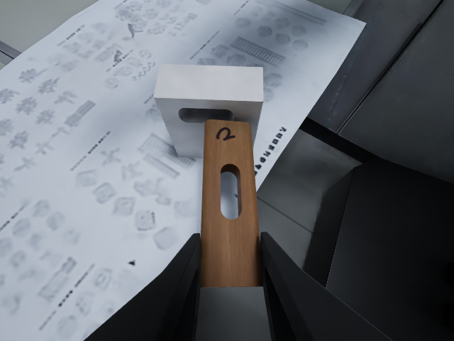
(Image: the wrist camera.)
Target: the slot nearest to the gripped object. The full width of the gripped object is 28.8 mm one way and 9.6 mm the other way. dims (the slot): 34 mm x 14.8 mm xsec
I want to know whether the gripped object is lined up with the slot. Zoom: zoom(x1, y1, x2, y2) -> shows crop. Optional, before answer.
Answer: zoom(120, 50, 370, 300)
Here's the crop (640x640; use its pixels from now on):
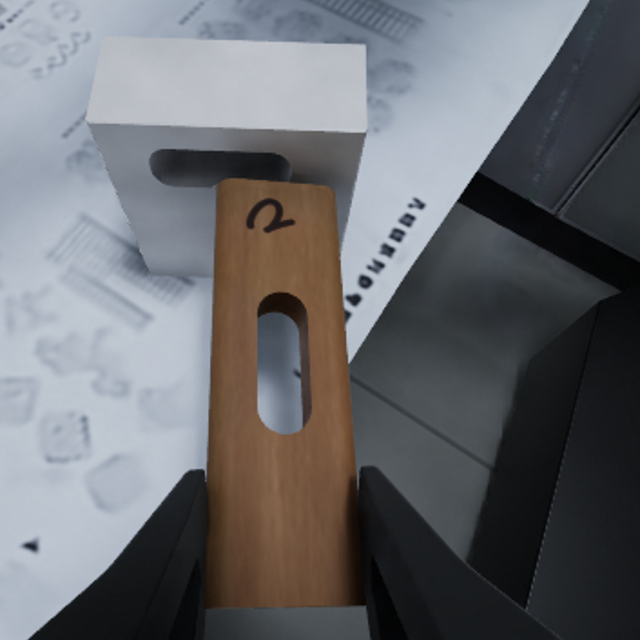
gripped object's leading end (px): (276, 194)
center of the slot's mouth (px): (220, 170)
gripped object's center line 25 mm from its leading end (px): (278, 285)
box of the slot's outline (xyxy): [149, 149, 291, 189]
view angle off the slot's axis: 54°
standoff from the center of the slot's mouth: 4.4 mm
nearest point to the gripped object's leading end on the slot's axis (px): (219, 185)
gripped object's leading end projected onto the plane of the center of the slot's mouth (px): (276, 179)
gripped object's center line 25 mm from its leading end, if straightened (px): (271, 288)
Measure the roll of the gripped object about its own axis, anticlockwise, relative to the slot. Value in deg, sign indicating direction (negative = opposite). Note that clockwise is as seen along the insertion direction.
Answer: -8
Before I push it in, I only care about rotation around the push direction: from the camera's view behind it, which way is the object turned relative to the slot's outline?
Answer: Clockwise
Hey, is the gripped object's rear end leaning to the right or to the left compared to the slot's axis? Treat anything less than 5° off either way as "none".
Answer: none
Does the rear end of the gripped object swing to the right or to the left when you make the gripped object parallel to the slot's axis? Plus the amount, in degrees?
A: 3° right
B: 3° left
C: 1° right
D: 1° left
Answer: B
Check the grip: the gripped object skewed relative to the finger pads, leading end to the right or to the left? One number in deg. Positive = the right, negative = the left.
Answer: 0
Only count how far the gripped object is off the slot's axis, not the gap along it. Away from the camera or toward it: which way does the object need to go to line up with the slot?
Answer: toward
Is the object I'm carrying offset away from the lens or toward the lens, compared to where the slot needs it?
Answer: It's offset away from the lens.
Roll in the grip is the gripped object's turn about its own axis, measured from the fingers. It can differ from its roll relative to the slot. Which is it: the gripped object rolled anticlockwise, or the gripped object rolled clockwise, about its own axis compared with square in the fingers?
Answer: clockwise
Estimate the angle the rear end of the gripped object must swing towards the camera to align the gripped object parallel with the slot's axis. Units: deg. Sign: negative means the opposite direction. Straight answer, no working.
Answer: -4
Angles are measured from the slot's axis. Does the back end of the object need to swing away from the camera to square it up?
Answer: Yes
